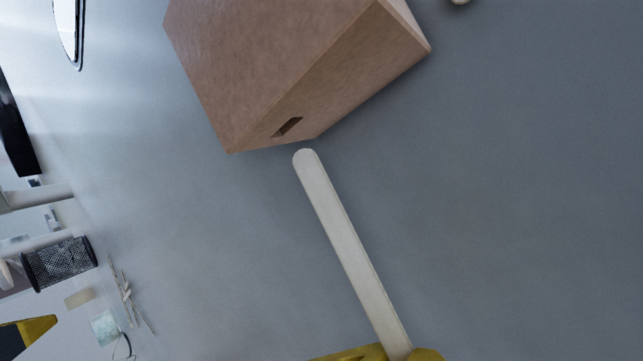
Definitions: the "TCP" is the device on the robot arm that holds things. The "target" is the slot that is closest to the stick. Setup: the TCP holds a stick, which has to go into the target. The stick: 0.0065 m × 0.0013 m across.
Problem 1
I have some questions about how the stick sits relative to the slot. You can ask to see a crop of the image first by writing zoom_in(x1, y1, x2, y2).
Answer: zoom_in(210, 60, 400, 250)
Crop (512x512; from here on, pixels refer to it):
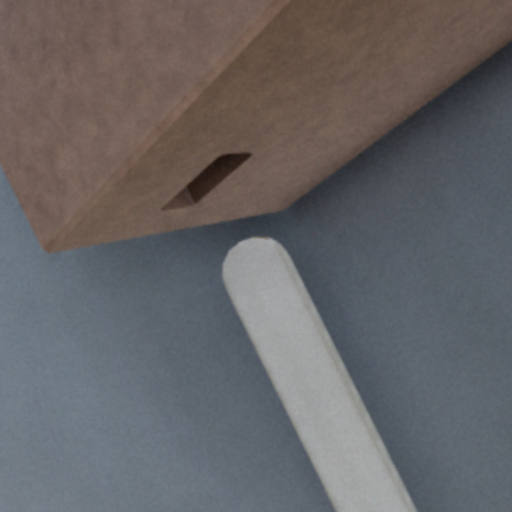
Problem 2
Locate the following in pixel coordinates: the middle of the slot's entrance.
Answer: (205, 182)
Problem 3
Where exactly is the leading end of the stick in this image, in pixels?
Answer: (241, 241)
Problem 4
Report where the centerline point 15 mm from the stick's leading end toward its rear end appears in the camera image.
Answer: (318, 396)
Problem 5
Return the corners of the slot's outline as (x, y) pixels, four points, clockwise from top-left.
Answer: (158, 211), (221, 154), (255, 152), (192, 206)
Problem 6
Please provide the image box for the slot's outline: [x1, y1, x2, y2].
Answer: [158, 152, 255, 211]
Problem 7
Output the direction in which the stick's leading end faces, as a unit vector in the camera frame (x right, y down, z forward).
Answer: [-0.45, -0.89, 0.02]
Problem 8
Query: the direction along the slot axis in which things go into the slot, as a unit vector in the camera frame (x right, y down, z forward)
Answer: [-0.46, -0.89, 0.04]
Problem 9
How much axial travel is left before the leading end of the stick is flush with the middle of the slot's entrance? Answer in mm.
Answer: 7.3 mm
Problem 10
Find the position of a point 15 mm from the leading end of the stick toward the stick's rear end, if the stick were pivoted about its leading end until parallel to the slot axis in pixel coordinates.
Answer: (320, 395)
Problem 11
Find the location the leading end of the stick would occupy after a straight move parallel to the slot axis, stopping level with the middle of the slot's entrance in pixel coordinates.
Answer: (204, 168)
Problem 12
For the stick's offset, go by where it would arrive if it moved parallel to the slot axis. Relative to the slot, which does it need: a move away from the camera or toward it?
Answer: away
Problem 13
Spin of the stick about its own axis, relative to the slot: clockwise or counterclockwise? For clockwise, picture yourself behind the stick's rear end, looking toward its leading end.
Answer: clockwise
